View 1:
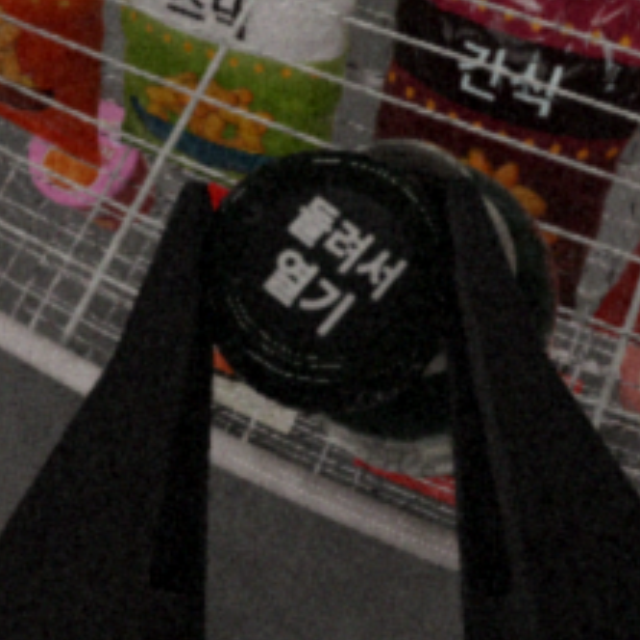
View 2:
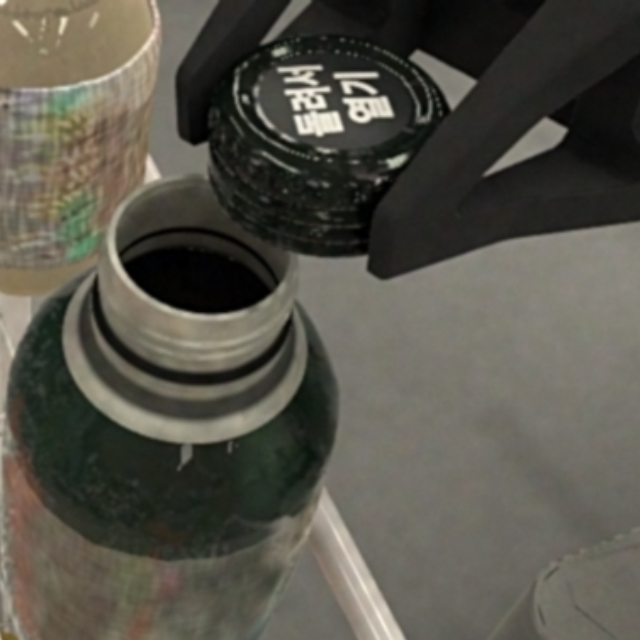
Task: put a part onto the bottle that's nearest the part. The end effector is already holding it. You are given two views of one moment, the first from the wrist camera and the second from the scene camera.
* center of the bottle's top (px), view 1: [393, 220]
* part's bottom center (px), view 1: [328, 295]
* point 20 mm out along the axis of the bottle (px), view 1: [384, 176]
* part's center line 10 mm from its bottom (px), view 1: [327, 277]
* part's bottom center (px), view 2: [323, 178]
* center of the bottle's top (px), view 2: [204, 243]
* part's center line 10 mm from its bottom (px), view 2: [330, 130]
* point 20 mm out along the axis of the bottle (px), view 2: [220, 158]
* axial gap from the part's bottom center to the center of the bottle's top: 12 mm
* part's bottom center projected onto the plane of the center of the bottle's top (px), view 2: [309, 227]
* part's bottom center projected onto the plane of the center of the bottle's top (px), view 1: [338, 314]
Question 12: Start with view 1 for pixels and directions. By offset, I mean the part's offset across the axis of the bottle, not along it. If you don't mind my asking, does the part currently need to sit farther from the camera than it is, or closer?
farther
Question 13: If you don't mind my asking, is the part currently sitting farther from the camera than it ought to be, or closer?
closer
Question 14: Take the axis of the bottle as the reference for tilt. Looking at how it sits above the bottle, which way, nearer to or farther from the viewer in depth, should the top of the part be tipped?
Away from the viewer
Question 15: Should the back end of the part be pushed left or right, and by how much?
Left, 7°
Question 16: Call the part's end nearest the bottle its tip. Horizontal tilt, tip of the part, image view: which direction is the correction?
Right
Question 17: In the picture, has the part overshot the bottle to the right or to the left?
It has overshot to the left.
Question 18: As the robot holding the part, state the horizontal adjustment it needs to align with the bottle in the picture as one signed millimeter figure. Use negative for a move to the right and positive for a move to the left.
-14 mm
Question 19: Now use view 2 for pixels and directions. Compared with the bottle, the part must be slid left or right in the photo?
Left
